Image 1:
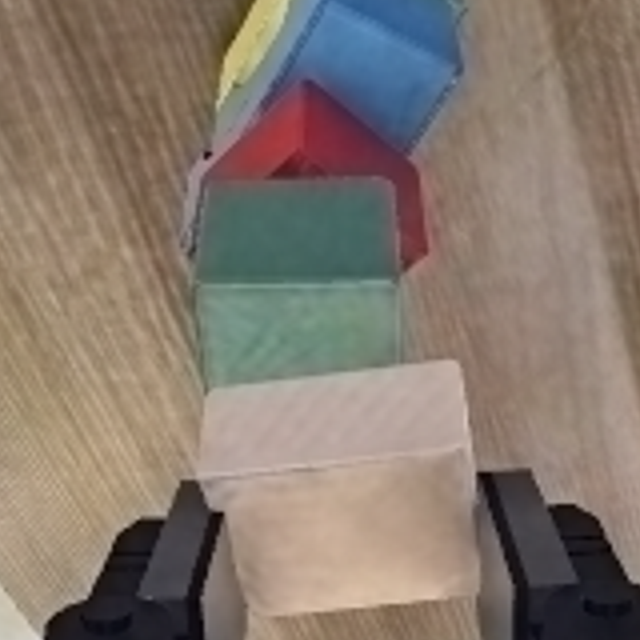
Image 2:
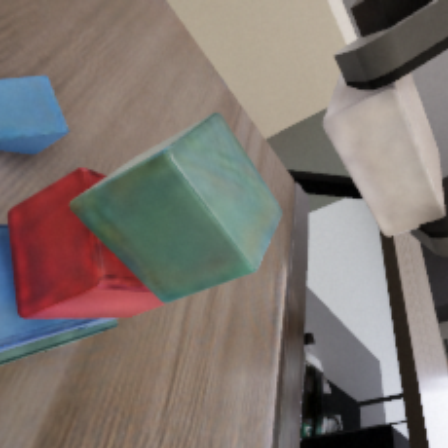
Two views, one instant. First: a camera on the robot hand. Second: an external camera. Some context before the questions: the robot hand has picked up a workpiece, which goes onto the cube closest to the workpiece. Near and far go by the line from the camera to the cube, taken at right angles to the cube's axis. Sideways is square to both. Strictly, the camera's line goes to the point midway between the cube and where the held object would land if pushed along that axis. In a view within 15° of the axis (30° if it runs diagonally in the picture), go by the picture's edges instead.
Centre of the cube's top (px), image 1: (301, 363)
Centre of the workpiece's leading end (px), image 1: (349, 449)
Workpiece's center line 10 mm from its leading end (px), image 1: (350, 511)
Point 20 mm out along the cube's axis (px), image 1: (299, 455)
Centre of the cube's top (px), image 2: (238, 188)
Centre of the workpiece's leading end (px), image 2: (361, 153)
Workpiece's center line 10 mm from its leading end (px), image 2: (402, 136)
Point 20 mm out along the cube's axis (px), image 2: (313, 153)
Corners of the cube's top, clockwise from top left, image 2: (163, 149), (221, 108), (285, 212), (258, 274)
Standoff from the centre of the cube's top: 28.0 mm
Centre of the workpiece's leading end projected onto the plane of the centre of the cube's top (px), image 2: (263, 197)
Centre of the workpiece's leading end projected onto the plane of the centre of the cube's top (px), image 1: (345, 317)
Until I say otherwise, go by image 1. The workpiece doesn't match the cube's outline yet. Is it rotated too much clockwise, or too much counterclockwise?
It's rotated too much counterclockwise.
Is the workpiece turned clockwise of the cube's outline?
No.
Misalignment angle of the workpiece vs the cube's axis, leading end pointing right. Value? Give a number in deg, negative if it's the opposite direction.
0
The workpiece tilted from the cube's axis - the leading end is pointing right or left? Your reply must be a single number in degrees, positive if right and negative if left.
0
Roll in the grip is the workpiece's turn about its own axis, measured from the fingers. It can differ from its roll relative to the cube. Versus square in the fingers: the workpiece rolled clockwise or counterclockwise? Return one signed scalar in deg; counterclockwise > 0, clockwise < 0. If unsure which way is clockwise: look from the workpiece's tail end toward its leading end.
8
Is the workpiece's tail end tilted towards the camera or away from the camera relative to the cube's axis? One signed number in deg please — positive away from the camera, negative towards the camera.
6
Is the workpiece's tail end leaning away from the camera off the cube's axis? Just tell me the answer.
Yes
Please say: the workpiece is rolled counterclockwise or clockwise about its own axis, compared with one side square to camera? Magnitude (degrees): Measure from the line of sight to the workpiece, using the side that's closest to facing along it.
Counterclockwise, 9°
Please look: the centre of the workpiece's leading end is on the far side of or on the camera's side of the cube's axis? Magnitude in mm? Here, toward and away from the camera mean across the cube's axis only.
Camera's side, 8.4 mm
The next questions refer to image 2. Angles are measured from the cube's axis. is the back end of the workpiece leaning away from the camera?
no
